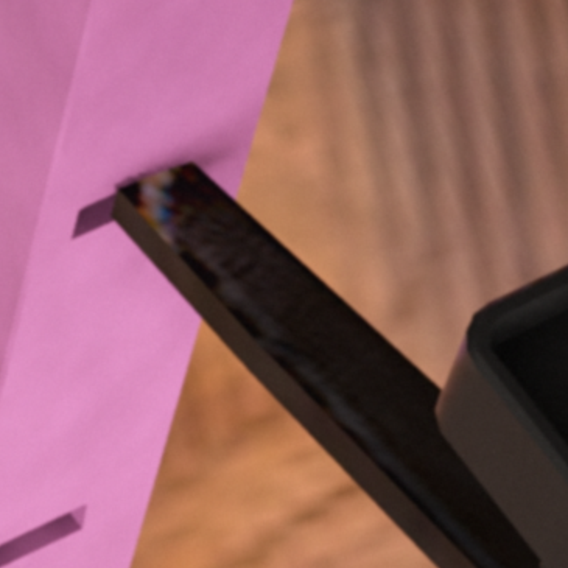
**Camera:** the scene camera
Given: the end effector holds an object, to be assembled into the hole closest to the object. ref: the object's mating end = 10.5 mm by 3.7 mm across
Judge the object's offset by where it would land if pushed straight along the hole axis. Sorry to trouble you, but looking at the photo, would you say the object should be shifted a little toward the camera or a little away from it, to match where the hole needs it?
away
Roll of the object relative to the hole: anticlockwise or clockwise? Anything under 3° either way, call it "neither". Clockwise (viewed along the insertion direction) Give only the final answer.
clockwise
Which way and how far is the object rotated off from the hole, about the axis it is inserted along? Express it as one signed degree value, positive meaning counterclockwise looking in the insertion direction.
-8°
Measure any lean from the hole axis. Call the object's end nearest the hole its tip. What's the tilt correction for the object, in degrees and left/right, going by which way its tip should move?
6° right
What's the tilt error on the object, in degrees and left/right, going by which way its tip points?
6° left
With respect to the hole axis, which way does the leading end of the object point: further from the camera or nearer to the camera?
further
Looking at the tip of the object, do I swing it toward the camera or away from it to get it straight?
Toward
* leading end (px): (151,188)
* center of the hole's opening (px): (126,201)
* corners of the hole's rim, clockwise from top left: (78,209), (182,162), (173,194), (70,240)
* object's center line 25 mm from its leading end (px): (320,359)
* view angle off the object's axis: 59°
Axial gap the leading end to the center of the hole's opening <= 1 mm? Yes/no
yes
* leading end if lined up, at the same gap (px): (131,207)
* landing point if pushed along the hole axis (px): (146,182)
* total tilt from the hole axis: 8°
